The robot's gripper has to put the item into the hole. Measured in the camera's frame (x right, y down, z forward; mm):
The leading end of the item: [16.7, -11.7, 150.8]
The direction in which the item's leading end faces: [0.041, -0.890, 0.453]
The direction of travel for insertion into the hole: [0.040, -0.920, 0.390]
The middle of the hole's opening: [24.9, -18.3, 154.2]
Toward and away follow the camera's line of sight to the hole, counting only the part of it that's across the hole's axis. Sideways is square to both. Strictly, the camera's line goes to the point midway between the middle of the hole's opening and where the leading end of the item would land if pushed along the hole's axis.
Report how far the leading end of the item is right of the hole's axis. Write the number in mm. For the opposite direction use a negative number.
-8

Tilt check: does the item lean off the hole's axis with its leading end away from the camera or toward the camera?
Away

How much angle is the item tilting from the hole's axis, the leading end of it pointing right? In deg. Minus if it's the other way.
-1

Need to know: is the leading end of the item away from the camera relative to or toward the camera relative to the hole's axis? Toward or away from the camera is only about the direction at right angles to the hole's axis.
Toward
